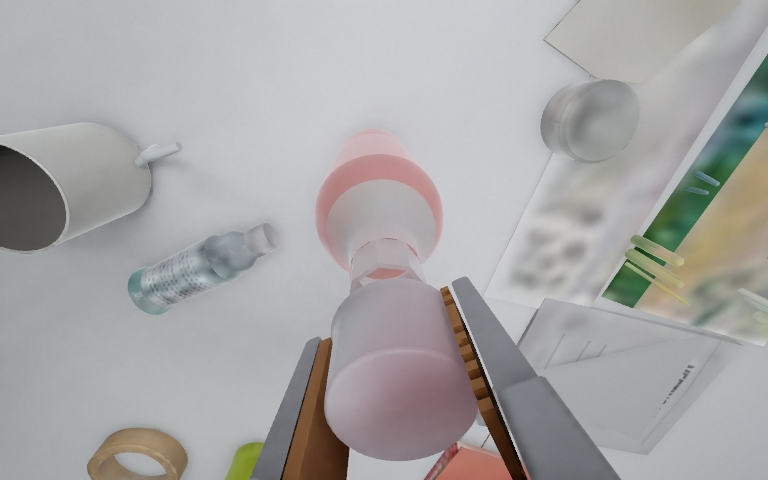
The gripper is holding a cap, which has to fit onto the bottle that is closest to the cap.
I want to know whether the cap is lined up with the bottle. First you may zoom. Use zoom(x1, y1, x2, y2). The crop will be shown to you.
zoom(270, 210, 540, 480)
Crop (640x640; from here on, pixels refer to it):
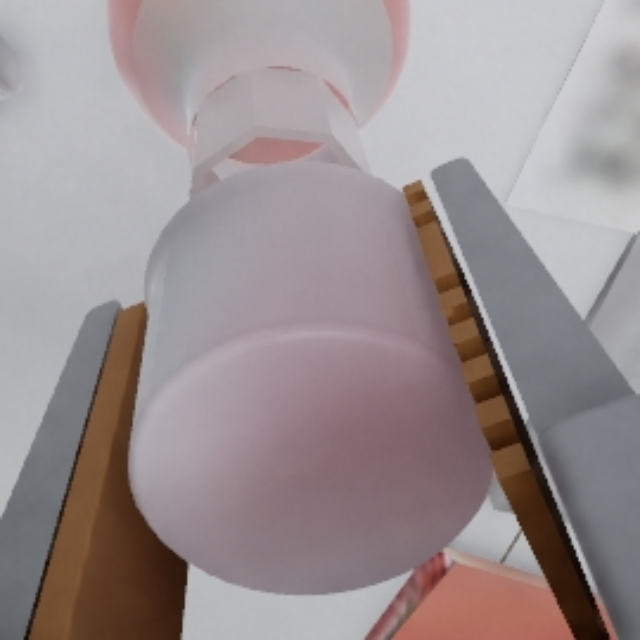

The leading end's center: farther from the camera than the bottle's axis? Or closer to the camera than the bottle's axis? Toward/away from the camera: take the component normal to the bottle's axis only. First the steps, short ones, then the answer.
Leading end at (297, 294), bottle at (280, 210)
Gap along the axis ≈ 19.0 mm
Pushed straight on, it lands at (285, 197)
Its miss has a component of 12.7 px closer to the camera
Scale that way ≈ 6.85 px/mm
Offset = 12.7 / 6.85 = 1.9 mm
Answer: closer

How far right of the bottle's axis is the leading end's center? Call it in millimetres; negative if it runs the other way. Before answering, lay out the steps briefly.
Leading end at (297, 294), bottle at (280, 210)
Gap along the axis ≈ 19.0 mm
Pushed straight on, it lands at (285, 197)
Its miss has a component of 6.9 px right
Scale that way ≈ 8.0 px/mm
Offset = 6.9 / 8.0 = 0.9 mm
Answer: 0.9

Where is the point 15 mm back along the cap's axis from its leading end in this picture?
(308, 406)

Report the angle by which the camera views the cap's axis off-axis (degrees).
39

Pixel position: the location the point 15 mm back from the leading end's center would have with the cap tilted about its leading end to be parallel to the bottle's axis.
(310, 404)

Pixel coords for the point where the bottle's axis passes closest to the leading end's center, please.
(290, 309)
